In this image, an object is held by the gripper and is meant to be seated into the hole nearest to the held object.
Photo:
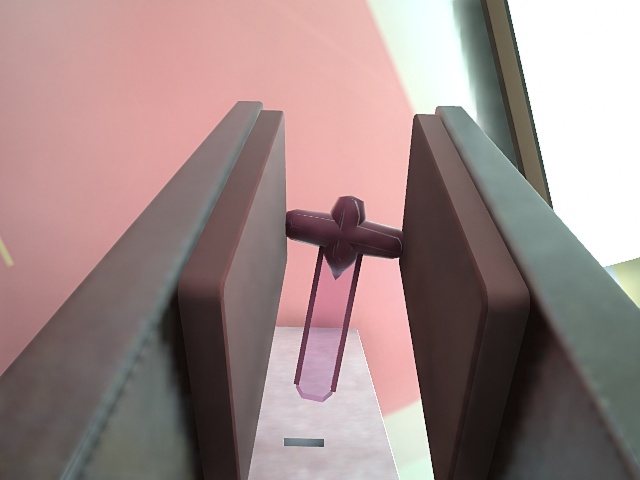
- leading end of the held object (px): [312, 397]
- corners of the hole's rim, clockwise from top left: [283, 438], [324, 438], [324, 446], [282, 446]
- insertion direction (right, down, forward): [-0.03, 0.99, 0.11]
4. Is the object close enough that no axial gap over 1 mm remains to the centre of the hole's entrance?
no
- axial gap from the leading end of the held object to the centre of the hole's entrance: 12.3 mm
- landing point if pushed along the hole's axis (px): [310, 473]
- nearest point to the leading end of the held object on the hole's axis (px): [305, 373]
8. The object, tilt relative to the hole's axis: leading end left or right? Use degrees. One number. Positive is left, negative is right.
9
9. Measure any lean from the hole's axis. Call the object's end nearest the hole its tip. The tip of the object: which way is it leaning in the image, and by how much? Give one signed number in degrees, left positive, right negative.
9°
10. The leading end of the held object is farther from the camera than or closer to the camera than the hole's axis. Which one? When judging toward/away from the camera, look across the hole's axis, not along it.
closer
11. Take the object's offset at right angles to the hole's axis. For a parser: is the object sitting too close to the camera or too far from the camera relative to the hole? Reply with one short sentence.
It is too close to the camera.
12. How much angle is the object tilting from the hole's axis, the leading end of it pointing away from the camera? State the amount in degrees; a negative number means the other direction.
2
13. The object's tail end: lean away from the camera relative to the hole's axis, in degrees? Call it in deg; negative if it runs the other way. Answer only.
-2
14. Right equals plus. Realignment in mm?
-1.3 mm
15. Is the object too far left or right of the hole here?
right
